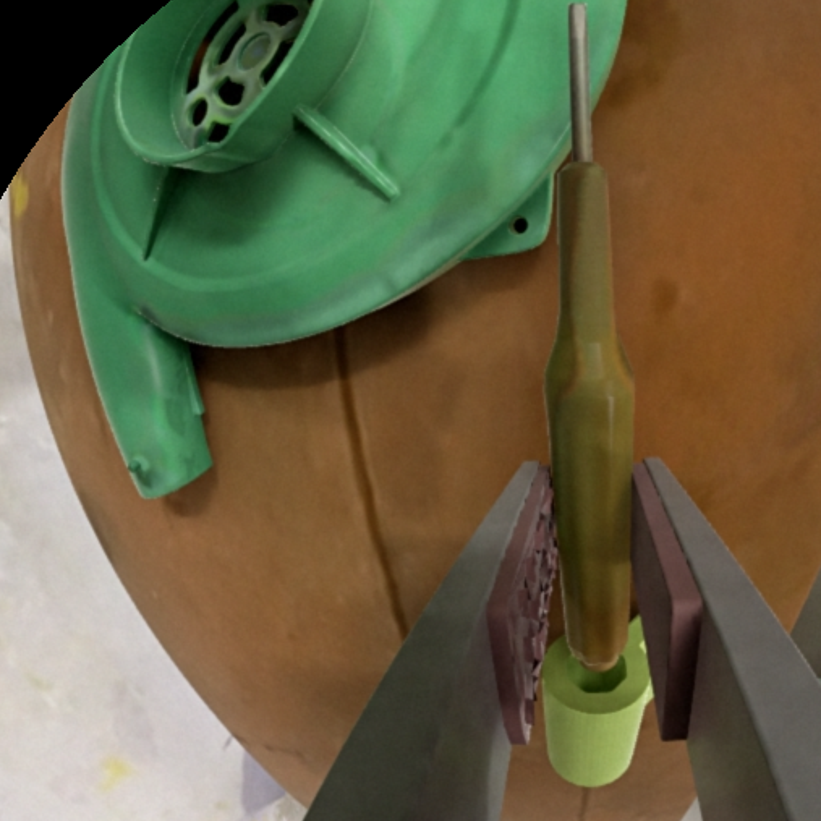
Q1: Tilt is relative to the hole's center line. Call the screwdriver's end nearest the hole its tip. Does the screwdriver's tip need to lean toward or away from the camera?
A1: It needs to lean away from the camera.

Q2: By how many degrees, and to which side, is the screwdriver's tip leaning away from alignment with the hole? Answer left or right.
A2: 4.3 degrees, right

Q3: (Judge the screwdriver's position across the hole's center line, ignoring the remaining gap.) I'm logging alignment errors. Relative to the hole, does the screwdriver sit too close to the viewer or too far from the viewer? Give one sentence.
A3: It sits too close to the viewer.

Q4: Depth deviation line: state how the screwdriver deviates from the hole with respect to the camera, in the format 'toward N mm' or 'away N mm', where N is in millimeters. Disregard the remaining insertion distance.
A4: toward 3.7 mm

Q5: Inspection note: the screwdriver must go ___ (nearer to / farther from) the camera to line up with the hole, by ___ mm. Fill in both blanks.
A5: Farther from, 3.7 mm
